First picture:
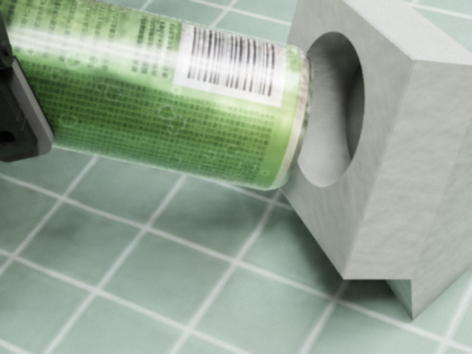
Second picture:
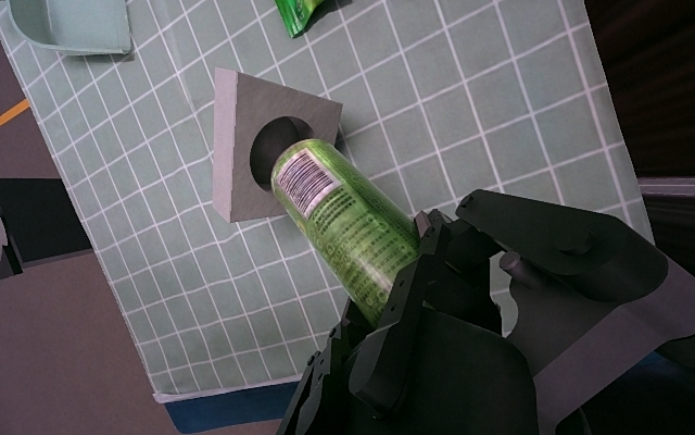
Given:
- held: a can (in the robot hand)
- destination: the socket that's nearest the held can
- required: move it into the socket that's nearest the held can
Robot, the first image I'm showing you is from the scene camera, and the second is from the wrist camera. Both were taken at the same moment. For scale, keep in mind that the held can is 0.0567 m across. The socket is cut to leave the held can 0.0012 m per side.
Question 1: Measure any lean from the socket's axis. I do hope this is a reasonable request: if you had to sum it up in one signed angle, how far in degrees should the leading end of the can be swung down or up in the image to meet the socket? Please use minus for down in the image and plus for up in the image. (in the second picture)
-16°
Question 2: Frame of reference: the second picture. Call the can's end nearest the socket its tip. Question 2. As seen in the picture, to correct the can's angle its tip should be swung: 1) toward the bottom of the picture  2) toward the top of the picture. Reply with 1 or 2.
1
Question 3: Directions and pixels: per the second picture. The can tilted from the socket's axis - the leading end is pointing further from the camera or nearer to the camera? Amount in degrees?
nearer, 4 degrees
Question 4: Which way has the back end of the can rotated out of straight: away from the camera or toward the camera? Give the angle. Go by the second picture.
Away from the camera, 4°
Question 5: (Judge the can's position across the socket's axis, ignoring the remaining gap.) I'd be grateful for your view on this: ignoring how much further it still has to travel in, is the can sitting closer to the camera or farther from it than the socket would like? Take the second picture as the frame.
farther
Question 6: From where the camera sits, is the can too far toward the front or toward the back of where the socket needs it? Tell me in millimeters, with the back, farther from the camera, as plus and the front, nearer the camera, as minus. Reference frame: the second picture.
+10 mm
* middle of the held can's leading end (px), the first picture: (293, 121)
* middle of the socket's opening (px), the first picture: (325, 109)
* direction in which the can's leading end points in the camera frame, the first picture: [0.97, 0.20, 0.16]
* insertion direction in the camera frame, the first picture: [0.92, 0.04, 0.39]
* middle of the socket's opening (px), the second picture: (287, 158)
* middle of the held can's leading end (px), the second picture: (302, 169)
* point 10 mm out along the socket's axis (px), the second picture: (295, 162)
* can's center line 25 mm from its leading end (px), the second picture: (320, 189)
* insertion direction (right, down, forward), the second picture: [-0.71, -0.43, 0.56]
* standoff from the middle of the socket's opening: 8 mm
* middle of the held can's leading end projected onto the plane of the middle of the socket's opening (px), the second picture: (296, 166)
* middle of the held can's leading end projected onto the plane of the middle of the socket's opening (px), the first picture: (313, 123)
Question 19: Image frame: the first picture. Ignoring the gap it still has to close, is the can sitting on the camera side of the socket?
No
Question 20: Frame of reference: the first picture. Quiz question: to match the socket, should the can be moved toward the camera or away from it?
Toward it
